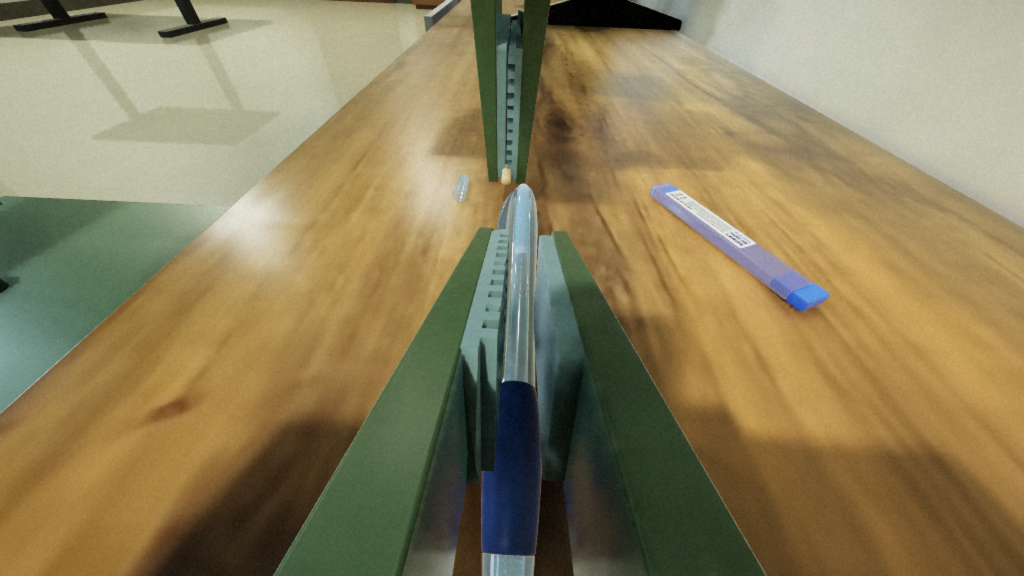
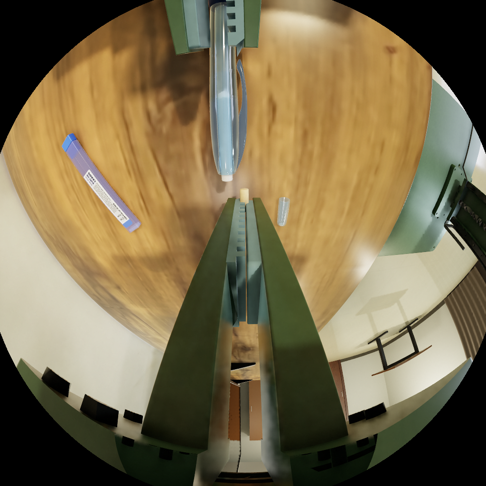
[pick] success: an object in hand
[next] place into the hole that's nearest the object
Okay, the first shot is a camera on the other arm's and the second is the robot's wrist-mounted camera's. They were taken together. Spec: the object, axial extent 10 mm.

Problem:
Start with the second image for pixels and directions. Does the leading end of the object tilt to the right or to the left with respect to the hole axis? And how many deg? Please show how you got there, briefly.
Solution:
Leading end at [244, 188]
10 mm back along its center line: [244, 212]
If it were straight, that would be at [244, 210]
The difference has a component of 0.3 px to the left
At about 2.35 px/mm, that's 0.3 / 2.35 = 0.1 mm
Its back end leans asin(0.1 / 10) = 1° that way, so its leading end points to the right
Answer: Right, 1 deg

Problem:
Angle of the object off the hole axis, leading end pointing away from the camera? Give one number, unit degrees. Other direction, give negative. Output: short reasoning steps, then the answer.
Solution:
Leading end at [244, 188]
10 mm back along its center line: [244, 212]
If it were straight, that would be at [244, 210]
The difference has a component of 1.5 px nearer to the camera
At about 1.07 px/mm, that's 1.5 / 1.07 = 1.4 mm
Its back end leans asin(1.4 / 10) = 8° that way, so its leading end points further from the camera
Answer: 8
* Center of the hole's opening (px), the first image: [523, 188]
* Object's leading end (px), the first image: [506, 181]
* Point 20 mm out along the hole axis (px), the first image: [524, 159]
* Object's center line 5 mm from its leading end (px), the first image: [506, 172]
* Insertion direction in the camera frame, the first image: [-0.04, 0.78, -0.62]
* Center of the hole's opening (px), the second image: [227, 179]
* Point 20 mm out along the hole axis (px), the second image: [230, 223]
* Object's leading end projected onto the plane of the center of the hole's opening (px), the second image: [243, 179]
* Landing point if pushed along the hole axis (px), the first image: [505, 188]

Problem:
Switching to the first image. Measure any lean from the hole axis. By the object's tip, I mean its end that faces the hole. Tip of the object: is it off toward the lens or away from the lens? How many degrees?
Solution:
Away from the lens, 8°

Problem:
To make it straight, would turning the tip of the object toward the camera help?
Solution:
Yes
